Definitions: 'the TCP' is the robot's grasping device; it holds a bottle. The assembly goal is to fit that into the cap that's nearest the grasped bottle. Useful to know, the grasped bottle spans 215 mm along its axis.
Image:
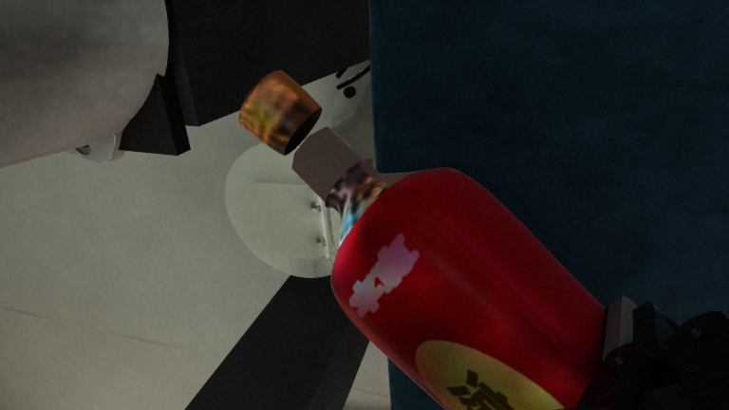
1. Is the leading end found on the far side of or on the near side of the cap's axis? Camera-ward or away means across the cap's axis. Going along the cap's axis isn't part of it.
Near side
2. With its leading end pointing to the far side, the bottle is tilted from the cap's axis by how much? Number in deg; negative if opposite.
17
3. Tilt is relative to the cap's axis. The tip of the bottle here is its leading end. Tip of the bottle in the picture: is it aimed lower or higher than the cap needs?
higher
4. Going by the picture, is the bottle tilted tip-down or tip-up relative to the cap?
tip-up
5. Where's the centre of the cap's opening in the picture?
[302, 132]
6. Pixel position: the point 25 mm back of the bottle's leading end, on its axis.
[353, 188]
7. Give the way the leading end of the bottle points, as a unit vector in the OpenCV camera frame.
[-0.69, -0.68, 0.24]
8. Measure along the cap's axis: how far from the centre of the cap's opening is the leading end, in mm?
10 mm
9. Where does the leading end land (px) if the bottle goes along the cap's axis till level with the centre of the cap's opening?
[295, 134]
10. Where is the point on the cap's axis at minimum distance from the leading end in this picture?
[320, 146]
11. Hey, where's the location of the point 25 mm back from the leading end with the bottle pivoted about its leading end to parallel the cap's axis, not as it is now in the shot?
[358, 186]
